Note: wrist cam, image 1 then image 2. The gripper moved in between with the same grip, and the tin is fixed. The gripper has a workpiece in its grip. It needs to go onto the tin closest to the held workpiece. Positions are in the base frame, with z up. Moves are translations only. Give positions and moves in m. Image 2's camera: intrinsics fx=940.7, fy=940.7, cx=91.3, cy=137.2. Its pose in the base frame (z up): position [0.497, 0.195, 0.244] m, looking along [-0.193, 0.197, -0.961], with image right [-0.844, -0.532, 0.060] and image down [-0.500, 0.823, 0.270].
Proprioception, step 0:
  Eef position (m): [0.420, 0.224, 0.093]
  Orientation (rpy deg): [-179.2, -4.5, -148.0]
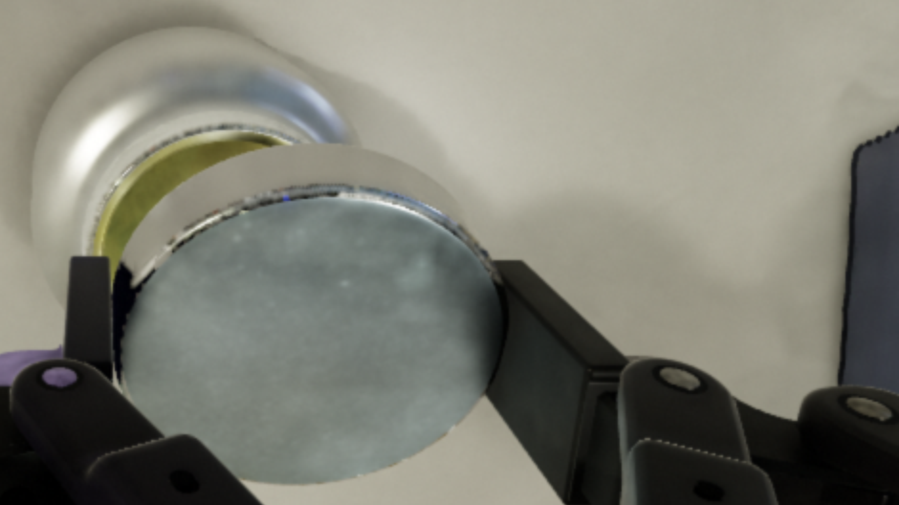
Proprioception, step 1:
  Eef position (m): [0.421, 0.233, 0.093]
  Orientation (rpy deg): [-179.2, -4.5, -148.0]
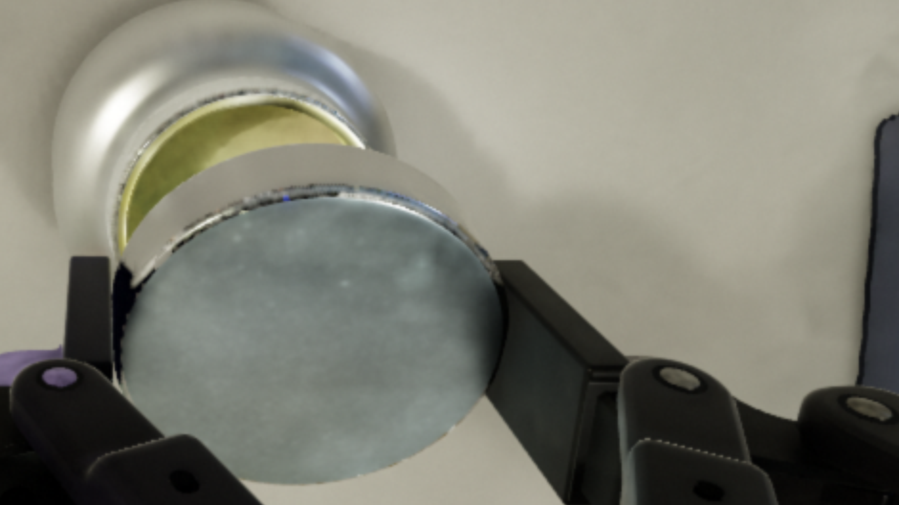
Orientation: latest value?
[-179.2, -4.5, -148.0]

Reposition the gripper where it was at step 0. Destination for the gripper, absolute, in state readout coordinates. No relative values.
[0.420, 0.224, 0.093]

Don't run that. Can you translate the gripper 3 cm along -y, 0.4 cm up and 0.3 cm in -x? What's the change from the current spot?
[-0.003, -0.030, 0.004]
